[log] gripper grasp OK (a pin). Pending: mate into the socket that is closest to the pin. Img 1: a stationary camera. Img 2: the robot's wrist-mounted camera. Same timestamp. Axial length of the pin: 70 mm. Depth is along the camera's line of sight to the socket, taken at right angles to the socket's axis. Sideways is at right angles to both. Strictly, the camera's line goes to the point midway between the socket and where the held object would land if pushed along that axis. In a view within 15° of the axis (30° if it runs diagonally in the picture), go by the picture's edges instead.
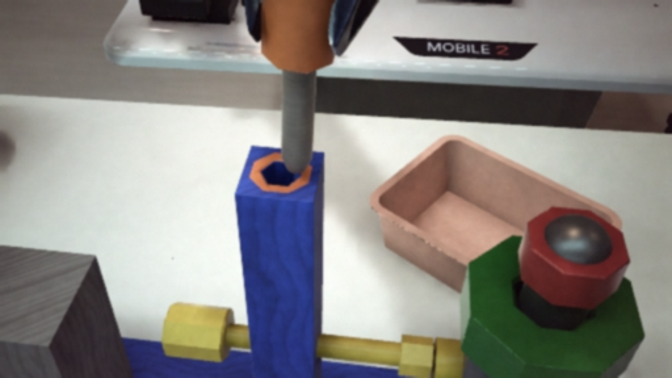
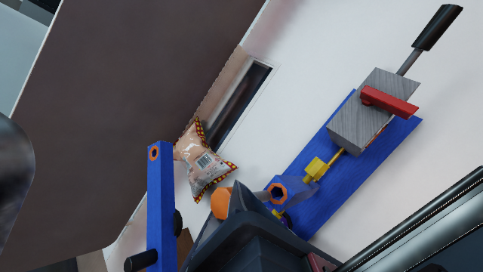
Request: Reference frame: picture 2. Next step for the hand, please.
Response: Tilt the pin's rear end 4° toward the camera, pivoting on its leading end. Move the pin 7 mm toward the camera. Then push it straight in.
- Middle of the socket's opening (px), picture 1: (281, 172)
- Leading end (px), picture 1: (296, 167)
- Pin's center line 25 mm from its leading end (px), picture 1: (298, 106)
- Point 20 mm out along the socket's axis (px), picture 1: (278, 124)
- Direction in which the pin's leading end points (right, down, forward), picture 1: [-0.06, 0.70, 0.71]
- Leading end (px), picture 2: (268, 195)
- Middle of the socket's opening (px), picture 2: (276, 193)
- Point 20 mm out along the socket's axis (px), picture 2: (269, 194)
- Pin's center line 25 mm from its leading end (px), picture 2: (255, 197)
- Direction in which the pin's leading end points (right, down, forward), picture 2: [0.57, 0.20, 0.79]
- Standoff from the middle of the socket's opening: 6 mm
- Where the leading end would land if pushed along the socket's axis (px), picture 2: (270, 195)
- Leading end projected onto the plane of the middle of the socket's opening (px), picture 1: (296, 180)
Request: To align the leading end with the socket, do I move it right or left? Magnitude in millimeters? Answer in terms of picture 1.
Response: Left, 5 mm
